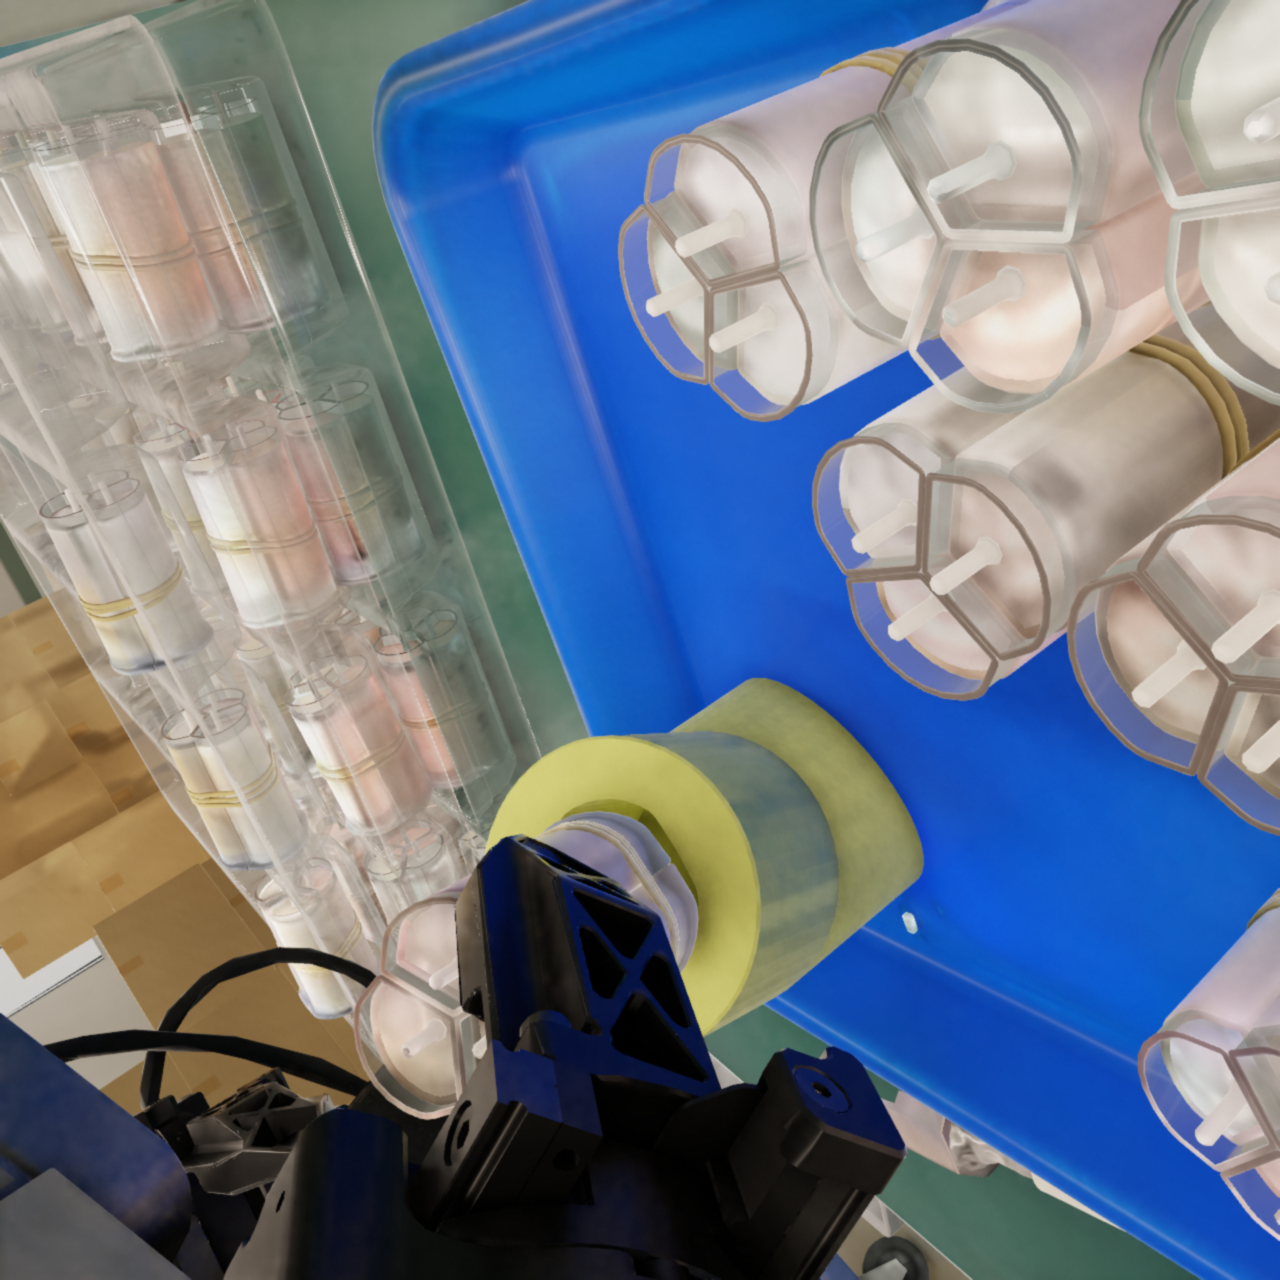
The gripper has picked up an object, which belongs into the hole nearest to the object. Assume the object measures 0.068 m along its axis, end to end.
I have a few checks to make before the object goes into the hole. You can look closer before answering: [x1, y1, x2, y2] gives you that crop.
[210, 680, 810, 1280]
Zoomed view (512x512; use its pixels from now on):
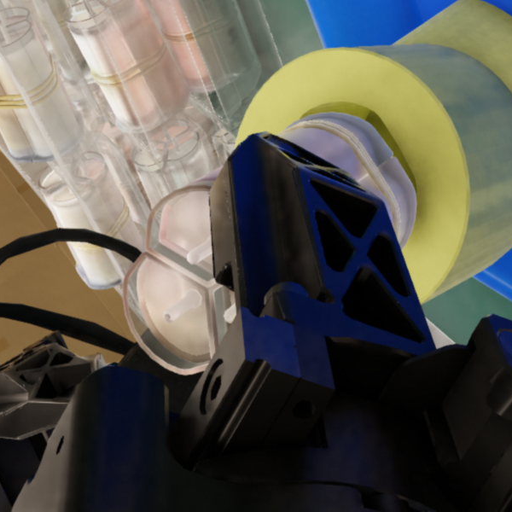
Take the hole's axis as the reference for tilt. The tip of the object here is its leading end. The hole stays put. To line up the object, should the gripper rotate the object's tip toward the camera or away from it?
Rotate the tip 8° toward the camera.
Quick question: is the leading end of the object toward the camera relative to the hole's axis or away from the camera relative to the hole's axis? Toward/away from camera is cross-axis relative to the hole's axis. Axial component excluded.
toward
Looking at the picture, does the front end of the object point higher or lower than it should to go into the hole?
higher
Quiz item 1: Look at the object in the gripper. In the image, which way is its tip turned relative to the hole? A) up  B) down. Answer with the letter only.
A
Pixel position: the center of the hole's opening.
[342, 184]
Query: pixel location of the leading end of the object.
[335, 195]
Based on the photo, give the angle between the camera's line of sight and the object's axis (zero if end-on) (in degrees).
25
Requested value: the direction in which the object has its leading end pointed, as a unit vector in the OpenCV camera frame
[0.31, -0.04, 0.95]
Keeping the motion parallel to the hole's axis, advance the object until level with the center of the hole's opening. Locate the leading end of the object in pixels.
[356, 189]
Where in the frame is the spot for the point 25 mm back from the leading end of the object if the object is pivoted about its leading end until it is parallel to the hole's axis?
[275, 213]
